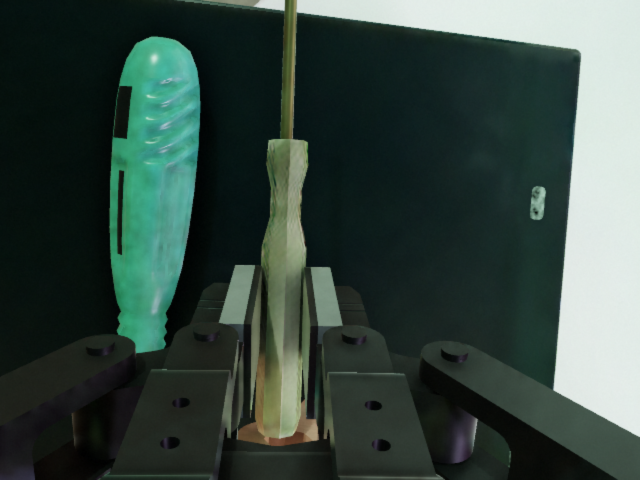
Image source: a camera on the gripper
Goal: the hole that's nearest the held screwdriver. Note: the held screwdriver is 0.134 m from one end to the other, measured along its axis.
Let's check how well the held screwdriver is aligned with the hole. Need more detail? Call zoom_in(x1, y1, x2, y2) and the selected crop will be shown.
zoom_in(160, 270, 370, 480)
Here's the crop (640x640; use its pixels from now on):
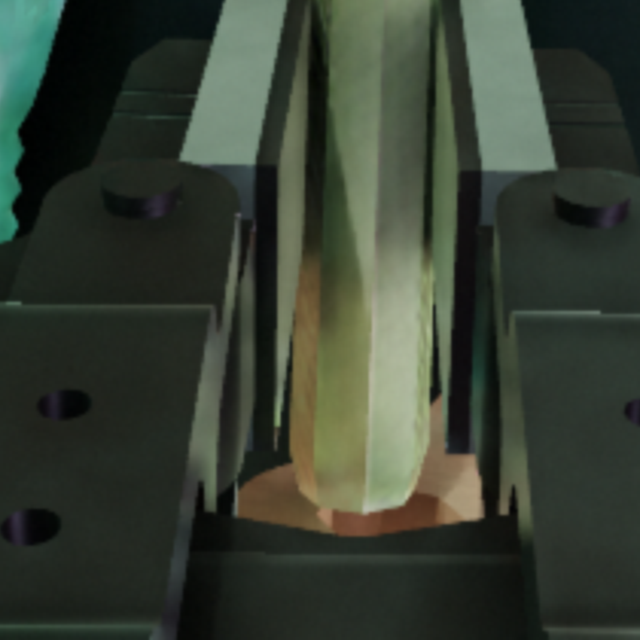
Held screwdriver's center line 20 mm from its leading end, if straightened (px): (382, 263)
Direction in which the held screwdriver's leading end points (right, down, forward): [-0.03, 1.00, 0.06]
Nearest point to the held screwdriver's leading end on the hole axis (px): (395, 494)
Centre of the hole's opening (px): (392, 518)
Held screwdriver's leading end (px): (357, 489)
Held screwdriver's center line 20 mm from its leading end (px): (364, 260)
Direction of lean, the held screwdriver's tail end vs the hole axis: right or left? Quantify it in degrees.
4.5° left
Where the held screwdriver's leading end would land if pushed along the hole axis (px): (355, 513)
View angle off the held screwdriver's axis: 69.3°
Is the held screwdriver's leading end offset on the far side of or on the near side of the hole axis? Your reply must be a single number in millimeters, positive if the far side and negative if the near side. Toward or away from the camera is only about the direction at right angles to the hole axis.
+0.2
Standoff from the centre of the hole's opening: 2.1 mm
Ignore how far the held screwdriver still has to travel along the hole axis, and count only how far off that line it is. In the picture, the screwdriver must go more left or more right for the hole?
More right
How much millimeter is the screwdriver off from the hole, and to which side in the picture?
3.2 mm to the left
